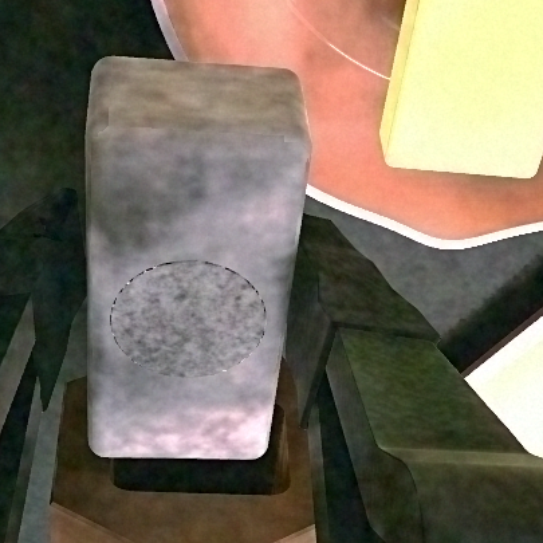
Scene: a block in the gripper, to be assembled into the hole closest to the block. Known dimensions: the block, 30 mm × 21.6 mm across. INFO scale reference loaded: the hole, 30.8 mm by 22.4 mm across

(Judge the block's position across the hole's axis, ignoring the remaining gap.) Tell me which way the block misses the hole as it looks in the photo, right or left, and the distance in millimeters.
Left, 4.4 millimeters
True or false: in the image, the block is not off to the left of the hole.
False
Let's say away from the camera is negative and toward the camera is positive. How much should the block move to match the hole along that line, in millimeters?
+1.6 mm
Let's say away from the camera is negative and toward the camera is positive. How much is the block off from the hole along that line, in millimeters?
-1.6 mm
